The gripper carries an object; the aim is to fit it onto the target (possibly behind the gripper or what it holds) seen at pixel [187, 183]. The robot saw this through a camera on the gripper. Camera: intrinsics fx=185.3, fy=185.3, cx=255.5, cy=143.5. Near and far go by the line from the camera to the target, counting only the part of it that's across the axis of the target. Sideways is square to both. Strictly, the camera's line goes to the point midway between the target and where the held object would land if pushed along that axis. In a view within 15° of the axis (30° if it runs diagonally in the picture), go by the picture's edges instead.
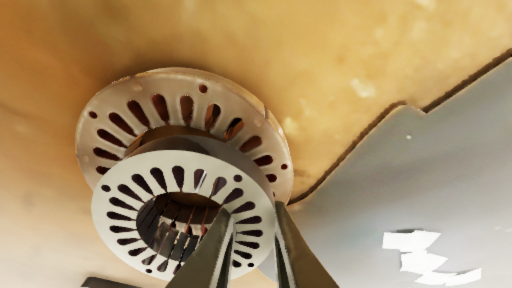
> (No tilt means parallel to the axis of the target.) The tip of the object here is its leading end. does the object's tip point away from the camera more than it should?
yes

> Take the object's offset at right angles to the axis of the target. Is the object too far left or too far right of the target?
right

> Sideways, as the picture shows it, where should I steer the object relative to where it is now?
Further left
